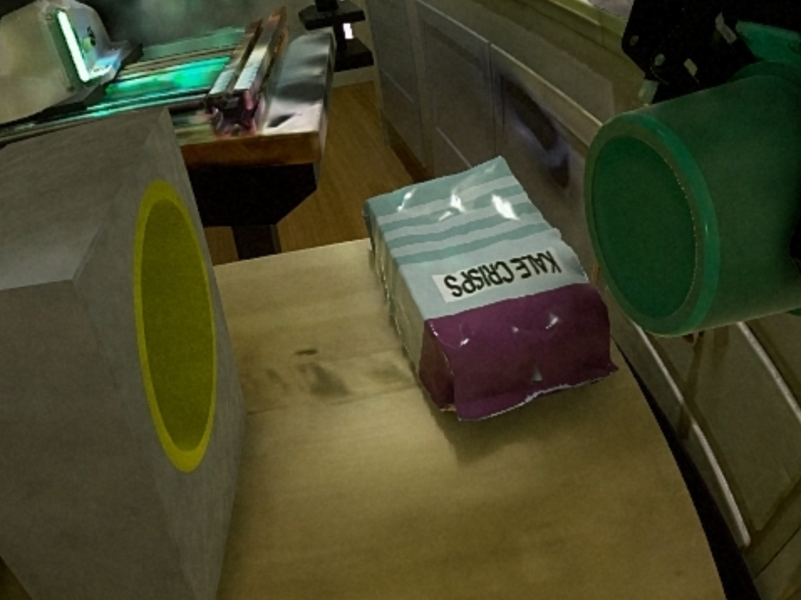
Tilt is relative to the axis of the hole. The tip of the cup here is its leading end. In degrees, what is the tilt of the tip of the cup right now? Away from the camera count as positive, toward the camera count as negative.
-9°
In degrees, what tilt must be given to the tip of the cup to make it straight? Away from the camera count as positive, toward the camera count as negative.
+9°
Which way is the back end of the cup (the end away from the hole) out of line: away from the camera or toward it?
Away from the camera
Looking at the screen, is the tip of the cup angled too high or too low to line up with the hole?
Too low
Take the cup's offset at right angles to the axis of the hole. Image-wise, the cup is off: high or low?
High
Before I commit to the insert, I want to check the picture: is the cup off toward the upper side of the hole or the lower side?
It's off toward the upper side in the picture.
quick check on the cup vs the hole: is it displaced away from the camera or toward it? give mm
away from the camera, 13.7 mm
